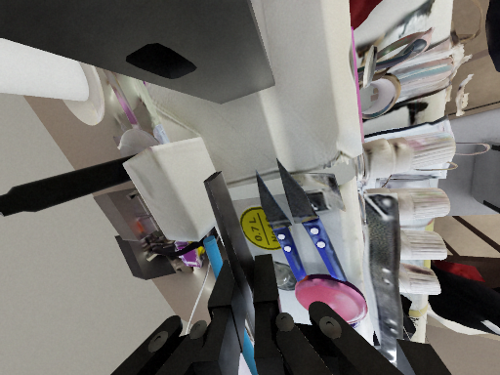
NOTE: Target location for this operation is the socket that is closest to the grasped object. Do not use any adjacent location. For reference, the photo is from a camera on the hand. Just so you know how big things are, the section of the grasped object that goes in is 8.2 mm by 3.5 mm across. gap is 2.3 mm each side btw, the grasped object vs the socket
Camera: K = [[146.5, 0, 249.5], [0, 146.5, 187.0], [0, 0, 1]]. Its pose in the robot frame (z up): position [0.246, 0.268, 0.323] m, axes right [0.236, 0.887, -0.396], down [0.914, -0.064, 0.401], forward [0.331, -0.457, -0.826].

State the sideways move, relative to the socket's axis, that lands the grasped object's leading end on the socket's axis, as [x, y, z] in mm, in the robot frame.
[0.0, 0.0, 2.5]

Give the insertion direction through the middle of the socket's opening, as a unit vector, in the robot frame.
[-1.00, 0.00, 0.00]

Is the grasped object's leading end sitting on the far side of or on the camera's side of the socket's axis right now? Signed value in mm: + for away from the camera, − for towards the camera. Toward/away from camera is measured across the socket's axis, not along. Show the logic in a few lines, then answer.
Leading end at [213, 176], socket at [166, 64]
Gap along the axis ≈ 24.5 mm
Pushed straight in, it lands at [176, 68]
Its miss has a component of 4.7 px away from the camera
Scale that way ≈ 2.59 px/mm
Offset = 4.7 / 2.59 = 1.8 mm
Answer: 1.8

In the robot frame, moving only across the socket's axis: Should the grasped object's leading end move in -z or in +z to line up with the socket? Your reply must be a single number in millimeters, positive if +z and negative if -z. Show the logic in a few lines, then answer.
Move right ≈ -1.7 mm, along [0.00, 0.73, -0.68]
Move away from the camera ≈ -1.8 mm, along [0.00, -0.68, -0.73]
z: -1.7 × -0.68 + -1.8 × -0.73 = 2.5 mm
Answer: 2.5

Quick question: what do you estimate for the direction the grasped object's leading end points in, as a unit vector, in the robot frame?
[-1.00, 0.05, 0.05]

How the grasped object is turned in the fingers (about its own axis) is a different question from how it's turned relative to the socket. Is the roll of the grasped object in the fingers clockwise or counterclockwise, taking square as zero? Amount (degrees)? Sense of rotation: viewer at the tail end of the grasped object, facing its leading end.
counterclockwise, 12 deg

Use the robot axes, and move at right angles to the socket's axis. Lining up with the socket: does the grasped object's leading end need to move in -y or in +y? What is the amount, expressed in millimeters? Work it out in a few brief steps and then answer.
Move right ≈ -1.7 mm, along [0.00, 0.73, -0.68]
Move away from the camera ≈ -1.8 mm, along [0.00, -0.68, -0.73]
y: -1.7 × 0.73 + -1.8 × -0.68 = 0.0 mm
Answer: 0.0 mm

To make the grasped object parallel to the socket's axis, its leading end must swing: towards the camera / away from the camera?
away

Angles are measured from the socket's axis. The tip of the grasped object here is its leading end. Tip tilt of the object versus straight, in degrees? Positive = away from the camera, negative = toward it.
-4°

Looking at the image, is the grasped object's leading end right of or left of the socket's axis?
right

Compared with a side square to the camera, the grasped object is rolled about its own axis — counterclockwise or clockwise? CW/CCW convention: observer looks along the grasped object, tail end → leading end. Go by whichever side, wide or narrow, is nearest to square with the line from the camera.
counterclockwise
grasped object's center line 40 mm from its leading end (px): [246, 273]
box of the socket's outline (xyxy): [119, 39, 200, 80]
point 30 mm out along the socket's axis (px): [213, 198]
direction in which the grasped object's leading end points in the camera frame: [-0.21, -0.89, -0.40]
